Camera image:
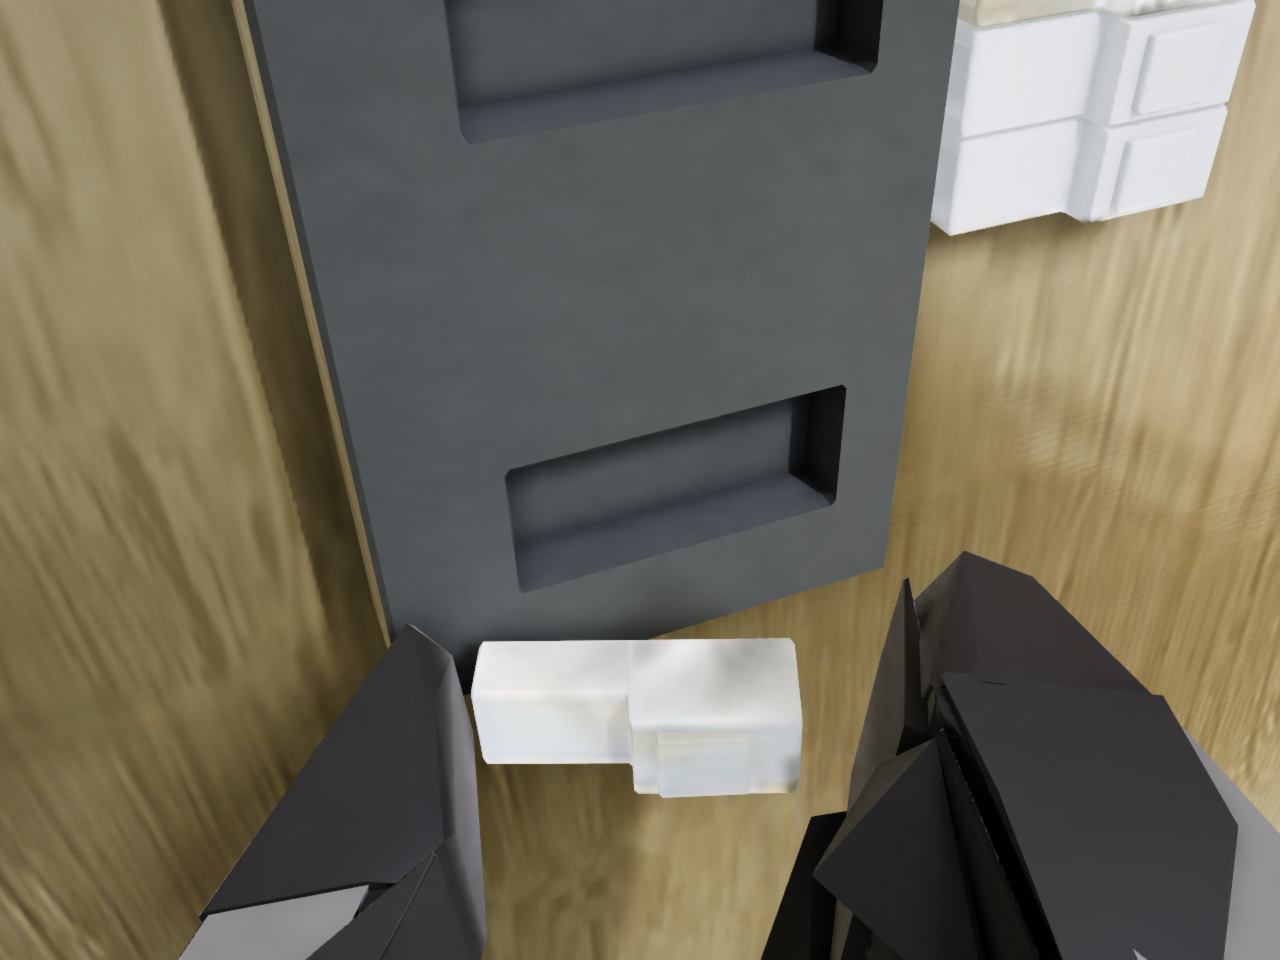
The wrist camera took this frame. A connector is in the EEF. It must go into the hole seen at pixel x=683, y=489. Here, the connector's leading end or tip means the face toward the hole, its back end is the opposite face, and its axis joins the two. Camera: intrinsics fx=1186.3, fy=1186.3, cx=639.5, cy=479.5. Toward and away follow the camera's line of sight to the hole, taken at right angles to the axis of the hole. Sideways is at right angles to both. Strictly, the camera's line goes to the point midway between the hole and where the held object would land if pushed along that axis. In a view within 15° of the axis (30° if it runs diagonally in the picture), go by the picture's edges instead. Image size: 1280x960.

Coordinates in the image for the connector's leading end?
[638, 674]
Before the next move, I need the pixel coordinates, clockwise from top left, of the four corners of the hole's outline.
[503, 471], [846, 383], [835, 504], [519, 594]
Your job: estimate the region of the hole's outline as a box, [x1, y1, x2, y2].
[503, 383, 846, 594]
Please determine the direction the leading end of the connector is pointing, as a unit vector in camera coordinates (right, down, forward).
[0.03, -0.62, 0.79]
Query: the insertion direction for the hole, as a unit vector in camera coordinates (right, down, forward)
[-0.36, -0.57, 0.74]
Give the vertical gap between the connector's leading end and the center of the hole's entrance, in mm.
7.8
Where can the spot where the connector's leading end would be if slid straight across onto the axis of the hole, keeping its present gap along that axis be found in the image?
[721, 545]
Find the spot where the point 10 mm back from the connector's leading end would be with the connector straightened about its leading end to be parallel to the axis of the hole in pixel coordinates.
[684, 762]
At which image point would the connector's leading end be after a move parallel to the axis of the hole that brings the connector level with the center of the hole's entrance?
[606, 613]
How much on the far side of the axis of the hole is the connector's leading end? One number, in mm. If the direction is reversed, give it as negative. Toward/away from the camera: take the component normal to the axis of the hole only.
+8.4
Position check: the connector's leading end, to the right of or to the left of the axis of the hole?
Left
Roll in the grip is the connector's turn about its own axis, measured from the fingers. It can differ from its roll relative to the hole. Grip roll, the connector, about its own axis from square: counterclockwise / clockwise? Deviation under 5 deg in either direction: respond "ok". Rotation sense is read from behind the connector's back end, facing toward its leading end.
ok
